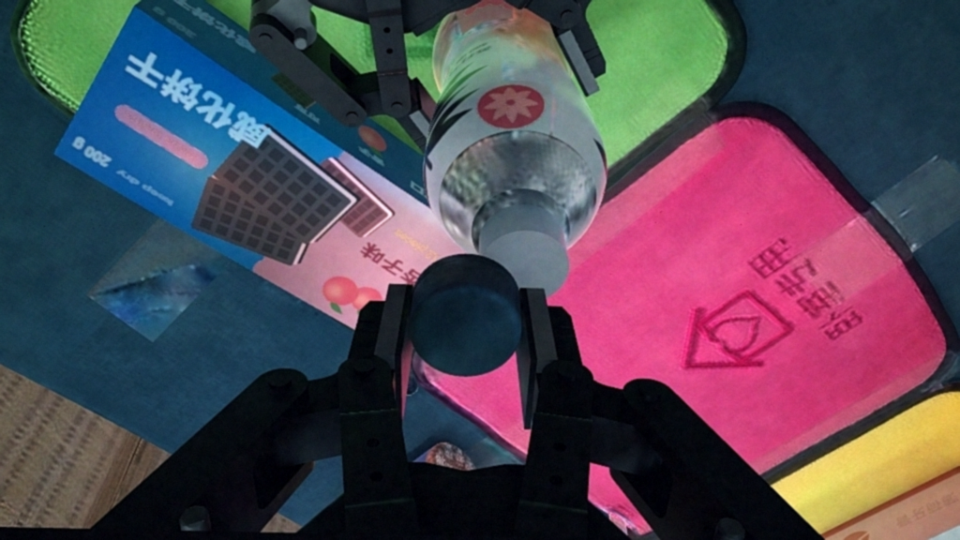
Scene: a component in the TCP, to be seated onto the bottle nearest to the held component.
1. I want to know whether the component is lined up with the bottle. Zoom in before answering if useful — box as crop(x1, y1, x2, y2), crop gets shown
crop(270, 80, 640, 450)
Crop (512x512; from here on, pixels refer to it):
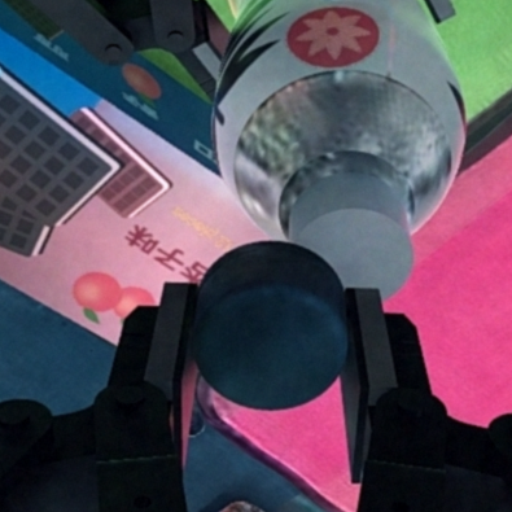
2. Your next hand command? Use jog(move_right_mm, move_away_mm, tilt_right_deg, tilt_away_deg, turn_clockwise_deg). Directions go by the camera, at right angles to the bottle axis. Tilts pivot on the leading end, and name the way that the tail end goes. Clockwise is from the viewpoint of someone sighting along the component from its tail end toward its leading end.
jog(17.7, -3.7, 0, 5, 0)
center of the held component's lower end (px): (270, 304)
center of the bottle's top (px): (351, 261)
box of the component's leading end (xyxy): [195, 239, 345, 366]
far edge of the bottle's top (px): (352, 310)
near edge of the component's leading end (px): (266, 239)
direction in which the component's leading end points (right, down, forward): [-0.01, -0.50, 0.87]
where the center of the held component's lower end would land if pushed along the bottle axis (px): (271, 279)
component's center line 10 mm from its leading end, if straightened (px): (270, 334)
